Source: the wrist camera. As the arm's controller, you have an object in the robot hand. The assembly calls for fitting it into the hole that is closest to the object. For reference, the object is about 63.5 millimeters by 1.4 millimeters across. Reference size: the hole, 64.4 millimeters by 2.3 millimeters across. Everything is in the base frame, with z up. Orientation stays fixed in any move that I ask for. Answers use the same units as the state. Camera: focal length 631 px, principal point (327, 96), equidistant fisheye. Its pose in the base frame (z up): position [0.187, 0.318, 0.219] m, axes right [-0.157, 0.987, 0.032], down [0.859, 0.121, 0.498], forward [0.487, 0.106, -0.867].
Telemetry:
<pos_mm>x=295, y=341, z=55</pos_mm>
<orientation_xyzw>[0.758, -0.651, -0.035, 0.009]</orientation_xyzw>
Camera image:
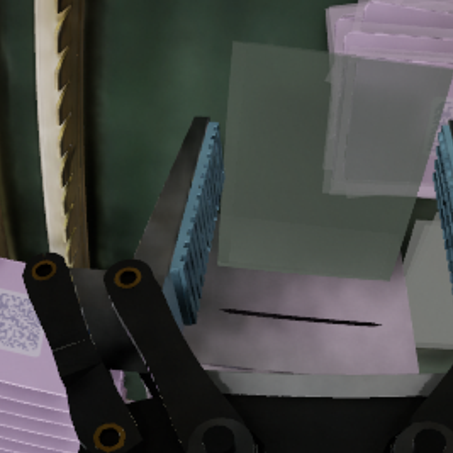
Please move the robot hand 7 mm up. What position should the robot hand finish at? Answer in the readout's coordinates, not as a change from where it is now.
x=295, y=341, z=62

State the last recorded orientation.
[0.758, -0.651, -0.035, 0.009]
